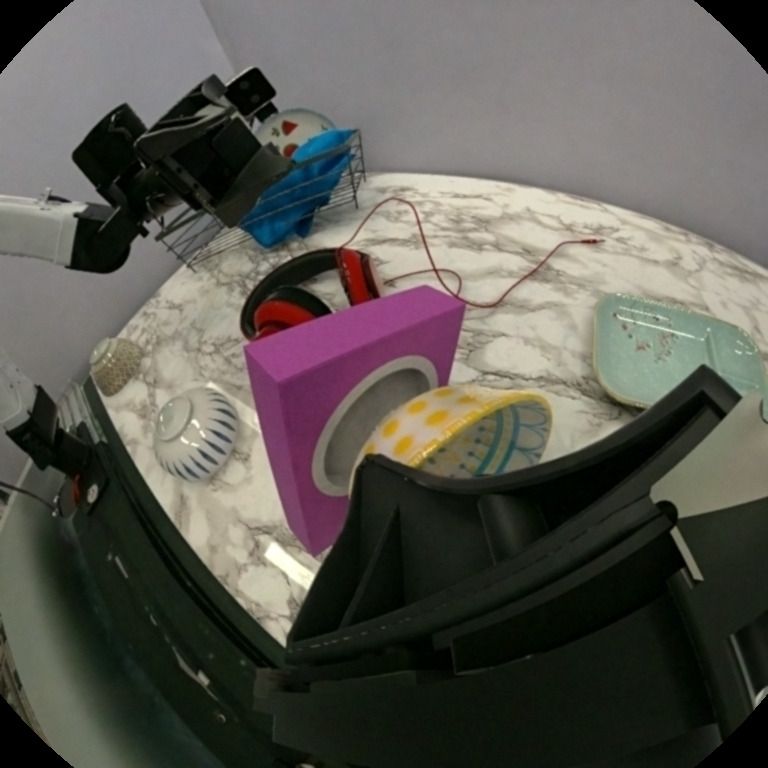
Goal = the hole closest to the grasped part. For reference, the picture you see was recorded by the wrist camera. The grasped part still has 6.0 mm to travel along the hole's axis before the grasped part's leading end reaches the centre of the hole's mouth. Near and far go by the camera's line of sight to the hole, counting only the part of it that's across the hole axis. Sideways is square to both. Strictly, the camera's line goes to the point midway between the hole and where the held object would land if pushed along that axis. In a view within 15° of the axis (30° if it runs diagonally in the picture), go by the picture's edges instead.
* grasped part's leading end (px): (406, 436)
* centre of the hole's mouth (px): (382, 431)
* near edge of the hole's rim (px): (349, 406)
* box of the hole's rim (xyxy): [323, 368, 430, 487]
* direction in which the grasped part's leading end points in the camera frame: [-0.51, -0.52, 0.69]
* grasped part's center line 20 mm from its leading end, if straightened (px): (432, 457)
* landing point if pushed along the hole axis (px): (399, 430)

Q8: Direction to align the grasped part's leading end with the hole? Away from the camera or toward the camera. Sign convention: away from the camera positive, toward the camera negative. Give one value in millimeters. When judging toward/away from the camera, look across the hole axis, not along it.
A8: -15

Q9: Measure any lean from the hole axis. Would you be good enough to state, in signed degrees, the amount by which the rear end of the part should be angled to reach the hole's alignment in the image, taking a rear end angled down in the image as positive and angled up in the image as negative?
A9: -8°

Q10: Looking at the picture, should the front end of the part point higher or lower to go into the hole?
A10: lower

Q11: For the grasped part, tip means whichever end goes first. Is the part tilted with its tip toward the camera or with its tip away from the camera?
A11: It's tilted 11° with its tip away from the camera.

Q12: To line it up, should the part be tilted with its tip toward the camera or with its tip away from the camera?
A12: Tilt it 11° with its tip toward the camera.
